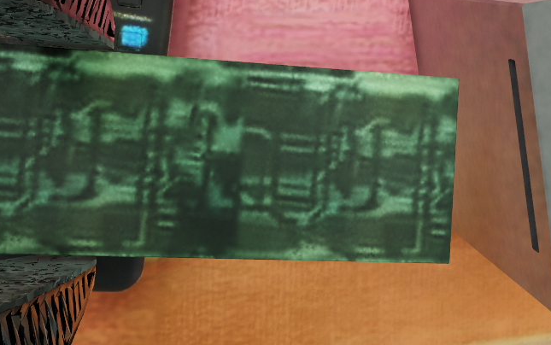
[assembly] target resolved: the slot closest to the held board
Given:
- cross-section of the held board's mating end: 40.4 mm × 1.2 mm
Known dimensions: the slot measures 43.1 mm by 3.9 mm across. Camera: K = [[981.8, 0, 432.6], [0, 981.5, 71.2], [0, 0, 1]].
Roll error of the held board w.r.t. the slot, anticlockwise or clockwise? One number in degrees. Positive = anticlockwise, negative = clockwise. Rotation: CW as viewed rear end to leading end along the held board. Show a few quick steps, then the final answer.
Across its leading end, its midline runs from [449, 263] to [458, 78]
Matched to the slot, that would run from [444, 260] to [463, 79]
So it's rolled about 10° anticlockwise
Answer: +10

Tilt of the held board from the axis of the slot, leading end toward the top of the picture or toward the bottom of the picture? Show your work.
Leading end at [454, 170]
50 mm back along its center line: [221, 159]
If it were straight, that would be at [224, 220]
The difference has a component of 60.3 px toward the top of the picture
At about 4.9 px/mm, that's 60.3 / 4.9 = 12.3 mm
Its rear end leans asin(12.3 / 50) = 14° that way, so its leading end points toward the bottom of the picture
Answer: down

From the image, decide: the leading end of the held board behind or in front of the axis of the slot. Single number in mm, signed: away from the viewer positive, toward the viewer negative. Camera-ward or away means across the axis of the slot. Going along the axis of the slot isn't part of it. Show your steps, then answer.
Leading end at [454, 170], slot at [523, 156]
Gap along the axis ≈ 14.2 mm
Pushed straight in, it lands at [513, 157]
Its miss has a component of 10.0 px away from the viewer
Scale that way ≈ 1.56 px/mm
Offset = 10.0 / 1.56 = 6.4 mm
Answer: +6.4

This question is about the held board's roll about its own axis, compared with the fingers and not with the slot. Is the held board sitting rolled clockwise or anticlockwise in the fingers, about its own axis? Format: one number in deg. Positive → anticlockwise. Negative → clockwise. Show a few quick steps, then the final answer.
Across its leading end, its midline runs from [449, 263] to [458, 78]
Square in the fingers, that would run from [449, 263] to [458, 78]
So it's rolled about 0°
Answer: 0
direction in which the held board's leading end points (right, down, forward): [0.96, 0.07, 0.27]
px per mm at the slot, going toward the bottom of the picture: 4.6
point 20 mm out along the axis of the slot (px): [436, 175]
